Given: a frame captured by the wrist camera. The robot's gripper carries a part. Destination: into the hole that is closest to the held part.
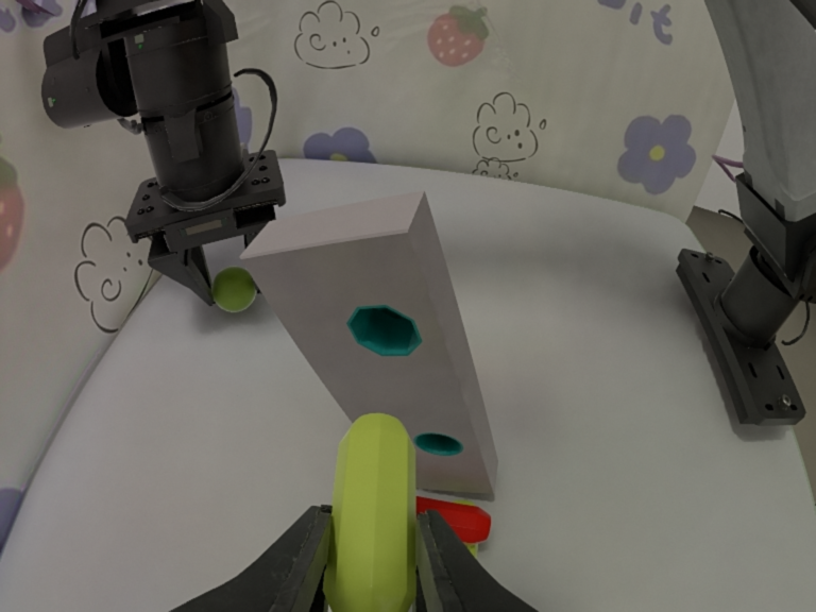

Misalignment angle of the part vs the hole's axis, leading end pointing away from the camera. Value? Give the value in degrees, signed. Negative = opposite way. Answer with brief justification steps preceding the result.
If it were straight, the part would be seen about 64° from end-on
It's seen about 57° from end-on
Its back end leans 64 - 57 = 7° toward the camera, so its leading end points away from the camera
Final answer: 7

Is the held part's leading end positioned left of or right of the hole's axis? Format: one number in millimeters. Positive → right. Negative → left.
6.7

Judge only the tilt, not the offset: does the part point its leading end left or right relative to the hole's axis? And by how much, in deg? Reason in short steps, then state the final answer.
Leading end at [378, 425]
30 mm back along its center line: [372, 531]
If it were straight, that would be at [346, 529]
The difference has a component of 24.5 px right
At about 4.3 px/mm, that's 24.5 / 4.3 = 5.7 mm
Its back end leans asin(5.7 / 30) = 11° that way, so its leading end points left
Final answer: Left, 11°

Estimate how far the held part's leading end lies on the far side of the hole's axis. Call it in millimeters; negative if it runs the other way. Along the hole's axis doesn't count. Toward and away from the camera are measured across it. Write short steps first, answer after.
Leading end at [378, 425], hole at [383, 332]
Gap along the axis ≈ 24.2 mm
Pushed straight in, it lands at [399, 357]
Its miss has a component of 18.9 px away from the camera
Scale that way ≈ 2.07 px/mm
Offset = 18.9 / 2.07 = 9.1 mm
Final answer: 9.1
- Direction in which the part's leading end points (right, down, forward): [0.01, -0.64, 0.77]
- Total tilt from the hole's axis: 13°
